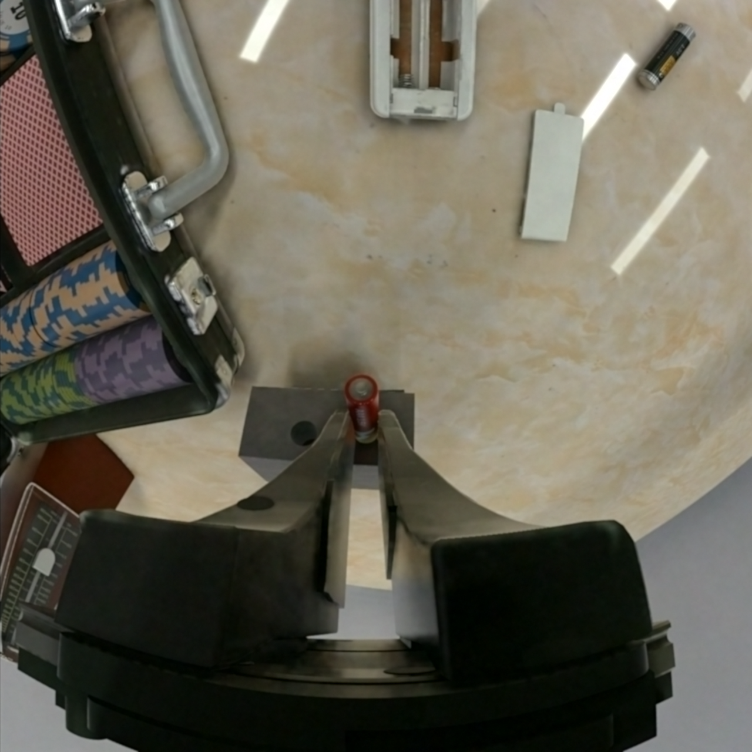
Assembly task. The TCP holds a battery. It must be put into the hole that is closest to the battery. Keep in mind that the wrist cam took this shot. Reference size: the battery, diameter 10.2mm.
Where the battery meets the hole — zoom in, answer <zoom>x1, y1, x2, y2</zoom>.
<zoom>300, 370, 440, 510</zoom>
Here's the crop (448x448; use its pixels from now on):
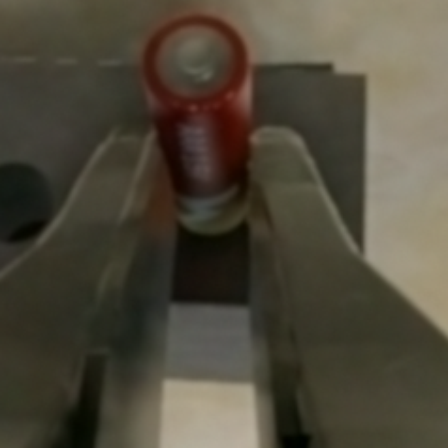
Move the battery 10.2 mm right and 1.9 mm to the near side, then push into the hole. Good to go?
No. Tilt the battery's back end 4° to the far side, pivoting on its leading end. Then make that move, and push it straight in.
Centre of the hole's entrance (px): (291, 217)
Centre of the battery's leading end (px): (211, 196)
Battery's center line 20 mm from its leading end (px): (204, 143)
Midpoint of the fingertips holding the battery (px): (205, 102)
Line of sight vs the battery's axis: 17°
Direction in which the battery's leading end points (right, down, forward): [0.01, 0.43, 0.90]
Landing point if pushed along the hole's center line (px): (211, 205)
